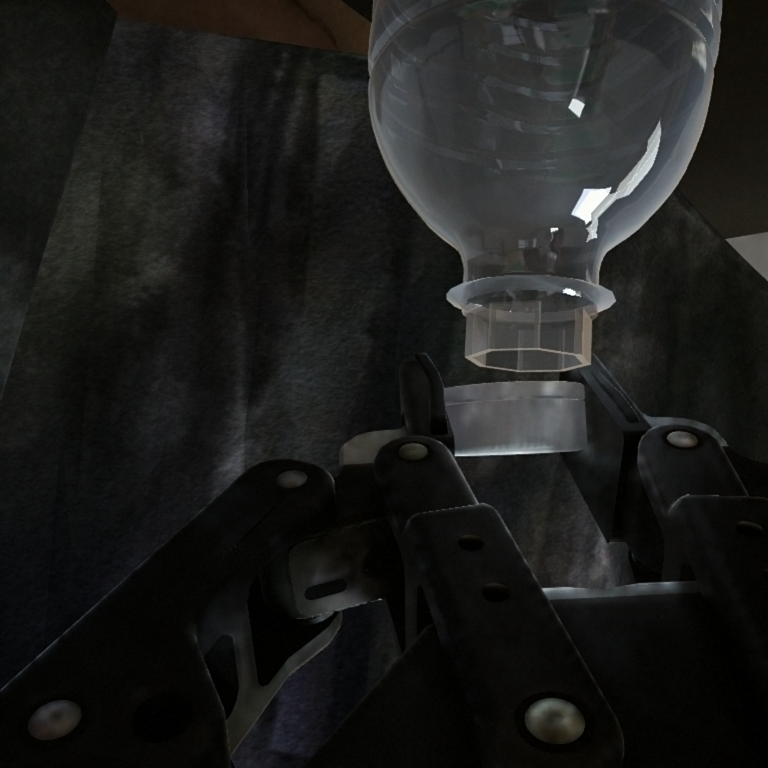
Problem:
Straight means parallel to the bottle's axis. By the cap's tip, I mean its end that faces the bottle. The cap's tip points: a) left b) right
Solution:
a
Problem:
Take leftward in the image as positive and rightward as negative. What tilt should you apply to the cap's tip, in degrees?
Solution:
-5°
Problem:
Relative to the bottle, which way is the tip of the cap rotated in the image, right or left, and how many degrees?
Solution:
Left, 5 degrees
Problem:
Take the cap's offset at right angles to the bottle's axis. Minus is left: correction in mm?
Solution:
3.8 mm
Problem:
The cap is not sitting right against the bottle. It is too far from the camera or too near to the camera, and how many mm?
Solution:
Too far from the camera, by 3.1 mm.
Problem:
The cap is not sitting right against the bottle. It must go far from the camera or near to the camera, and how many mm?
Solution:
Near to the camera, by 3.1 mm.
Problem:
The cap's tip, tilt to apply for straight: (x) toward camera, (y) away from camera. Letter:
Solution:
y
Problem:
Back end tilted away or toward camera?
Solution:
away
